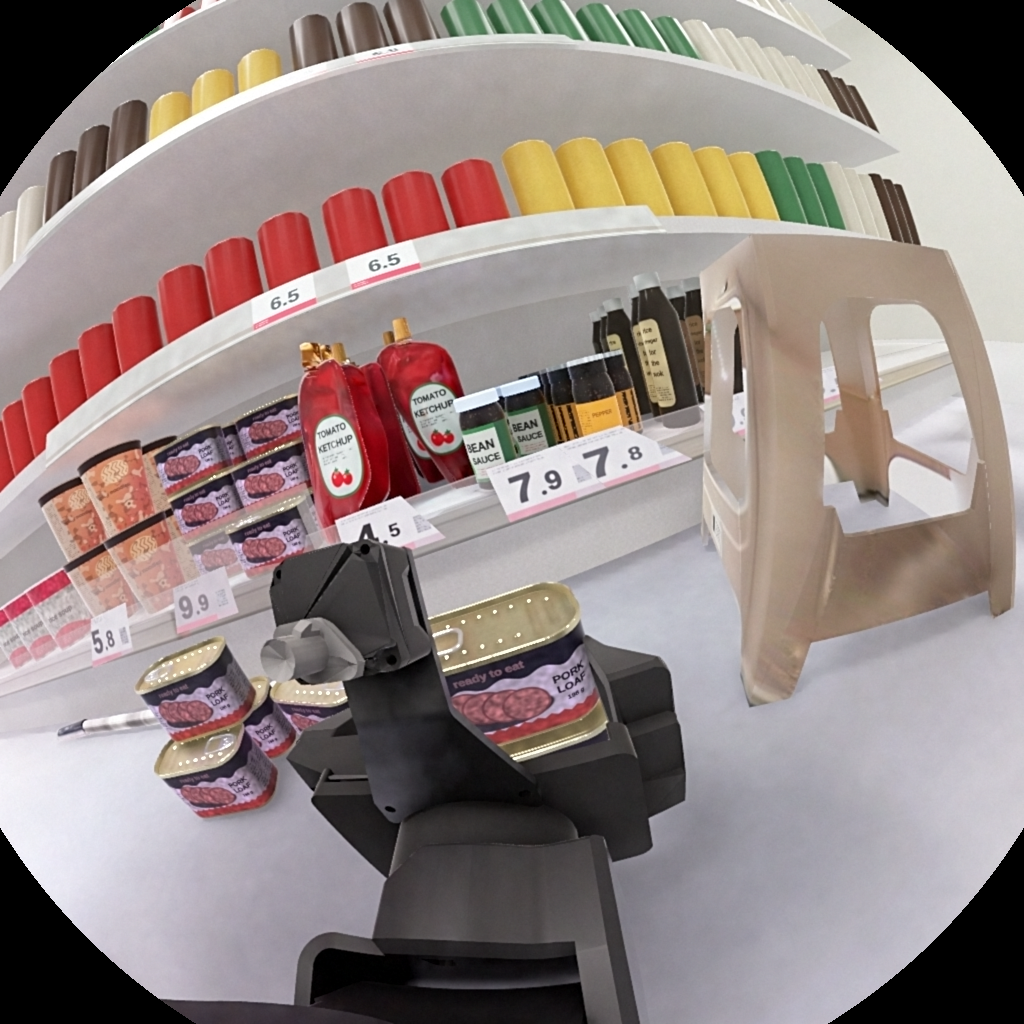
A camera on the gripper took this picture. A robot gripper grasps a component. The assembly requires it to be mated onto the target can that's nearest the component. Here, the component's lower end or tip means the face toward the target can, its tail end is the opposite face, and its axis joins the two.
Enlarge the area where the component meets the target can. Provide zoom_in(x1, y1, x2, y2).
zoom_in(390, 530, 720, 860)
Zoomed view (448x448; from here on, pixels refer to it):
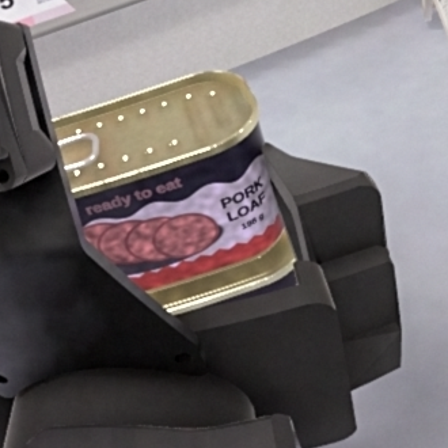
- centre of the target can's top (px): [180, 254]
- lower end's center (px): [169, 244]
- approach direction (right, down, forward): [0.28, 0.91, 0.29]
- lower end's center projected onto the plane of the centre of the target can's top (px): [170, 247]

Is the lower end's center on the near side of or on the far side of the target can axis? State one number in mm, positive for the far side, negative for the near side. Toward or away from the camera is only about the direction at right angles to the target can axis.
6

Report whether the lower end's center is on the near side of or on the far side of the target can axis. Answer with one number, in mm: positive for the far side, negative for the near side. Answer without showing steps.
6

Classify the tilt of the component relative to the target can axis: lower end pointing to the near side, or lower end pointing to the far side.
near side

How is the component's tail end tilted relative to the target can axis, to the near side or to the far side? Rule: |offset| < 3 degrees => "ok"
ok
